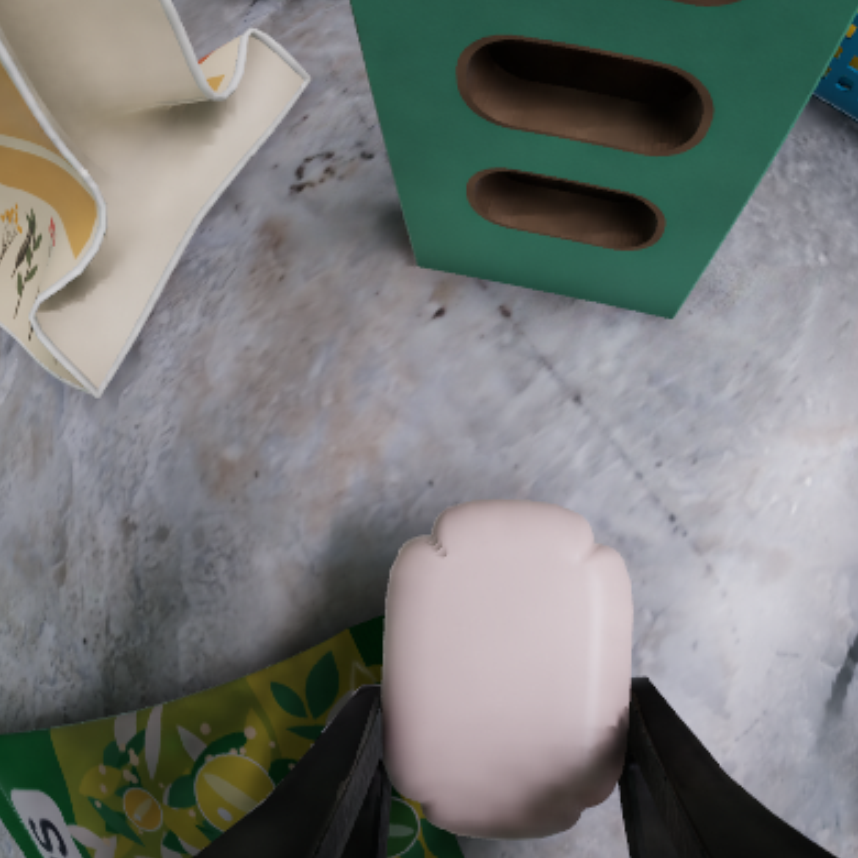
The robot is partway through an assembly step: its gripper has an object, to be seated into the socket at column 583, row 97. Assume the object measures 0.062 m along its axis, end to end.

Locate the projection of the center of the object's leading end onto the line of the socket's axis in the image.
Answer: (497, 472)
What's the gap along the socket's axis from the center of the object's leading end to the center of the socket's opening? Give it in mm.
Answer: 65.3 mm
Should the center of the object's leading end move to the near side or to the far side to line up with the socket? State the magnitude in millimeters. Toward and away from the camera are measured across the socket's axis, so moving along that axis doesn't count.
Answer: 28.9 mm to the near side
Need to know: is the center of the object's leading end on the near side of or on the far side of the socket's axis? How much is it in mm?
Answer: 28.9 mm to the far side
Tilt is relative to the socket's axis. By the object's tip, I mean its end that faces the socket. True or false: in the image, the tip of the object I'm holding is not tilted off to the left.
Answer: False
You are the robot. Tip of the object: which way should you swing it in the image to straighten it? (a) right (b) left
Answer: a
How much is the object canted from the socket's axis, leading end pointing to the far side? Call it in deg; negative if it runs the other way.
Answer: 1.3
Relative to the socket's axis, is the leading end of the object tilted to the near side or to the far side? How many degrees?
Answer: 1.3° to the far side
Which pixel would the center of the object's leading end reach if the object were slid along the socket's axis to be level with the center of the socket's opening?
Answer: (578, 195)
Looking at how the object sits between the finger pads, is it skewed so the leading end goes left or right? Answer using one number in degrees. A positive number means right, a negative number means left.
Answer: 3.5
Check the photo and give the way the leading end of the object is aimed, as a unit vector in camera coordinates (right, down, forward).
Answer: [0.04, -0.94, 0.35]
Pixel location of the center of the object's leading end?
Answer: (512, 500)
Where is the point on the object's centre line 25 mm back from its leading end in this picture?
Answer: (507, 643)
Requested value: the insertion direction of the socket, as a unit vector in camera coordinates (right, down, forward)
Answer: [0.21, -0.92, 0.33]
